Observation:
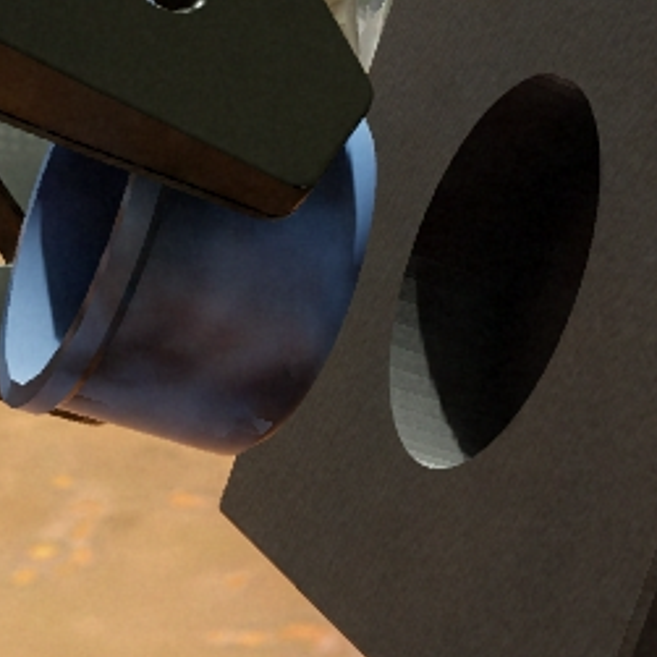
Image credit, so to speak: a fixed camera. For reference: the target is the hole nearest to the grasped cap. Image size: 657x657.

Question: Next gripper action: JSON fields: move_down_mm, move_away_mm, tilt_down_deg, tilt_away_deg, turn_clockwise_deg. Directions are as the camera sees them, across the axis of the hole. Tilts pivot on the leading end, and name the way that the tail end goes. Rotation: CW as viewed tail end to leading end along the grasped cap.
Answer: {"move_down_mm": -5.9, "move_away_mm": -2.3, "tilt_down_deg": 1, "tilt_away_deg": 0, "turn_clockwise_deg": 0}
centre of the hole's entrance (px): (486, 269)
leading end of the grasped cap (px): (296, 278)
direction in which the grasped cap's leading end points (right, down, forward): [0.87, 0.28, 0.40]
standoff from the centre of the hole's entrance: 15 mm
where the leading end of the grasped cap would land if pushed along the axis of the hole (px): (454, 330)
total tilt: 0.6°
